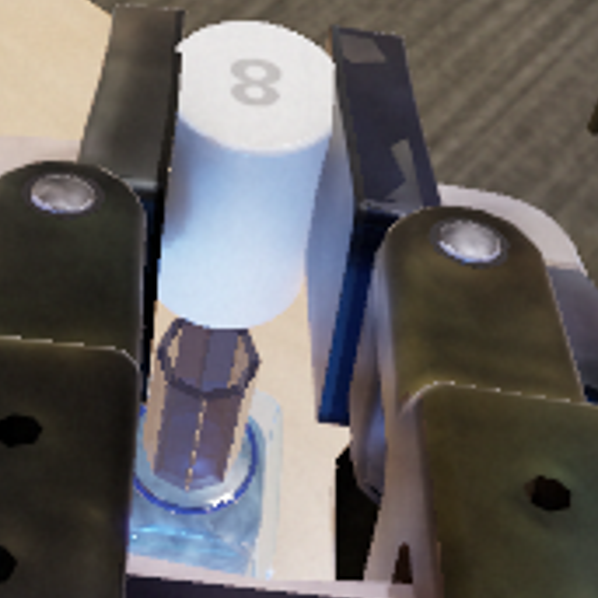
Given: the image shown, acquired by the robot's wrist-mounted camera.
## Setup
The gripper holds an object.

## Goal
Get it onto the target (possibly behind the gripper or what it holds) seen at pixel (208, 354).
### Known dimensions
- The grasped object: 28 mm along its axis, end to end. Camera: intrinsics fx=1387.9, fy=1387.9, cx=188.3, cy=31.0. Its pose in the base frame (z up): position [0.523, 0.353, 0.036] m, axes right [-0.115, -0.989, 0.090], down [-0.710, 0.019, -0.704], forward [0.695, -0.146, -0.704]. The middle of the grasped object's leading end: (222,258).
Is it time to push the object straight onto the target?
No. Move the object 9.3 mm away from the viewer. Then push it straight on.
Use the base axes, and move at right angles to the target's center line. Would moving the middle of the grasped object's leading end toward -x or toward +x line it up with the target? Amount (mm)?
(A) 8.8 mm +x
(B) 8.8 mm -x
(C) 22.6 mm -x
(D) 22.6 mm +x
A
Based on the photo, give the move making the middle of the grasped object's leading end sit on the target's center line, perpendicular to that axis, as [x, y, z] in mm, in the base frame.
[8.8, -2.9, 0.0]
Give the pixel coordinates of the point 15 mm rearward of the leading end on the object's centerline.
(239,168)
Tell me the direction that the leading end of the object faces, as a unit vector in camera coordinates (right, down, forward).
[-0.10, 0.71, 0.70]
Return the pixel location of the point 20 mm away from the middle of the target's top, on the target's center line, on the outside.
(225,263)
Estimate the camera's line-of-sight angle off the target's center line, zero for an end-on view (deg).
32
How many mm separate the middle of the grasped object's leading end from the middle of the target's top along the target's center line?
33.4 mm
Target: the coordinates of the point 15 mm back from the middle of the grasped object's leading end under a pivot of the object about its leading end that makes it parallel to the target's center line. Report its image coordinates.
(238,169)
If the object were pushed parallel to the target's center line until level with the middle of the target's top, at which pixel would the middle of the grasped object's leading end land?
(193,418)
